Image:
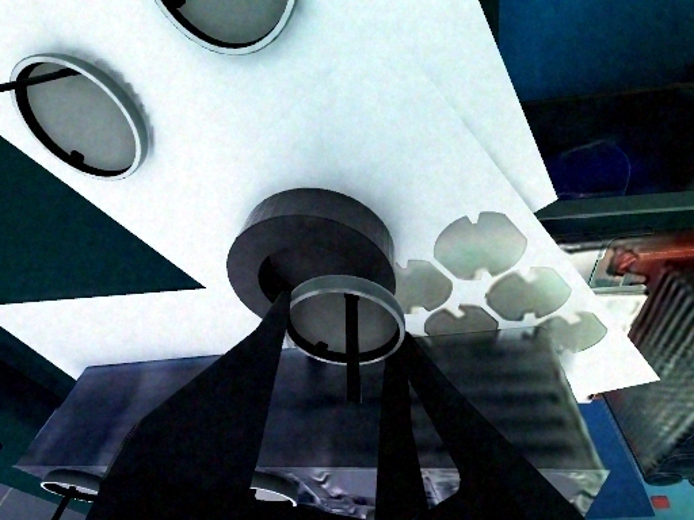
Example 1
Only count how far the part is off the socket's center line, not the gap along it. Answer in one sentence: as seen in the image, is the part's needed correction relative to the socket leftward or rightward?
Its needed correction is leftward.

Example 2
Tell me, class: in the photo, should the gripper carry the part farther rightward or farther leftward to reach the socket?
It should carry it farther leftward.

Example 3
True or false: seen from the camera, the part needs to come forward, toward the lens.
False
